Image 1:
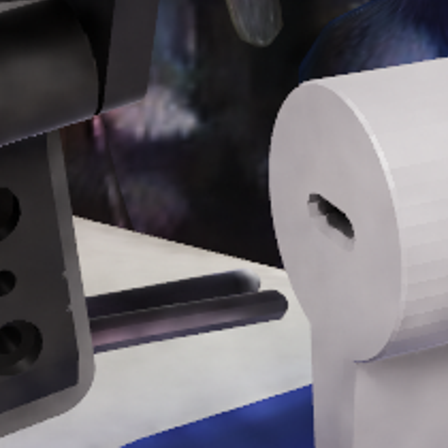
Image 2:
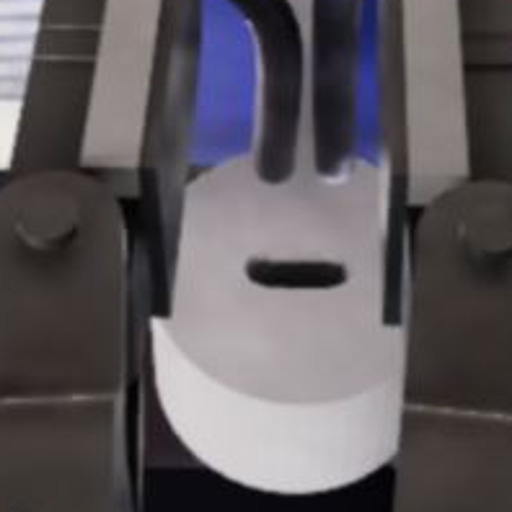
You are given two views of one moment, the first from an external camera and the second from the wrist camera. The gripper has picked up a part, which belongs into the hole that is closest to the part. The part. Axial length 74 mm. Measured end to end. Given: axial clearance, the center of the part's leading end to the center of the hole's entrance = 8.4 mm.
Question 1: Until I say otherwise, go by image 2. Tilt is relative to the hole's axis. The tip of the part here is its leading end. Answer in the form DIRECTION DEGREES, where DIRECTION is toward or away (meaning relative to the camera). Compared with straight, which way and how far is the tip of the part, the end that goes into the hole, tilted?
away 2

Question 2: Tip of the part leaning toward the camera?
No

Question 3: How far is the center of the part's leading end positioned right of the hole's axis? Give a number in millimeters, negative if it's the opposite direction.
0.0

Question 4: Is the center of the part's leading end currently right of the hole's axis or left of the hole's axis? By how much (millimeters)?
0.0 mm

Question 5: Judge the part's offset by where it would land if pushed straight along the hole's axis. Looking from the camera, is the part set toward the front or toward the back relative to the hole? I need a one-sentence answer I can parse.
It is set toward the back.

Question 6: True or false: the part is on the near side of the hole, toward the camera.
False

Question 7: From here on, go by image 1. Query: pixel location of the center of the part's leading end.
(272, 291)

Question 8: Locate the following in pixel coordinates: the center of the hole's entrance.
(330, 221)

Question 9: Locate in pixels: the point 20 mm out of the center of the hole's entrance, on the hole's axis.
(191, 249)

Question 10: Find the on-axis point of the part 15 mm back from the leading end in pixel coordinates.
(166, 310)

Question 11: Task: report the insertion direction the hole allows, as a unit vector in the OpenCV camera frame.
[0.91, -0.12, 0.40]

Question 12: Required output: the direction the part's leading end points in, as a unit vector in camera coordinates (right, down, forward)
[0.91, -0.08, 0.41]

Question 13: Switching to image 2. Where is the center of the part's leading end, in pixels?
(303, 175)

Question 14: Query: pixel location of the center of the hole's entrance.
(298, 269)

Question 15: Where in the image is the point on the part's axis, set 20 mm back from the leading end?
(309, 88)

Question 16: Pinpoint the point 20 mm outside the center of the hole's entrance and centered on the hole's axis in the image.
(303, 184)

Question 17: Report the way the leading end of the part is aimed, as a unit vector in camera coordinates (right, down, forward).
[0.01, 0.56, 0.83]

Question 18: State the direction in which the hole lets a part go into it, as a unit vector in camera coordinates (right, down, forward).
[0.01, 0.59, 0.81]

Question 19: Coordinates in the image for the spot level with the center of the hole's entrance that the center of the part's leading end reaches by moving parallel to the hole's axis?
(301, 210)

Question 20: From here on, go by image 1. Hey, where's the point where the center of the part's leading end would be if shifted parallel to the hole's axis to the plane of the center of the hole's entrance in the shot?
(328, 279)
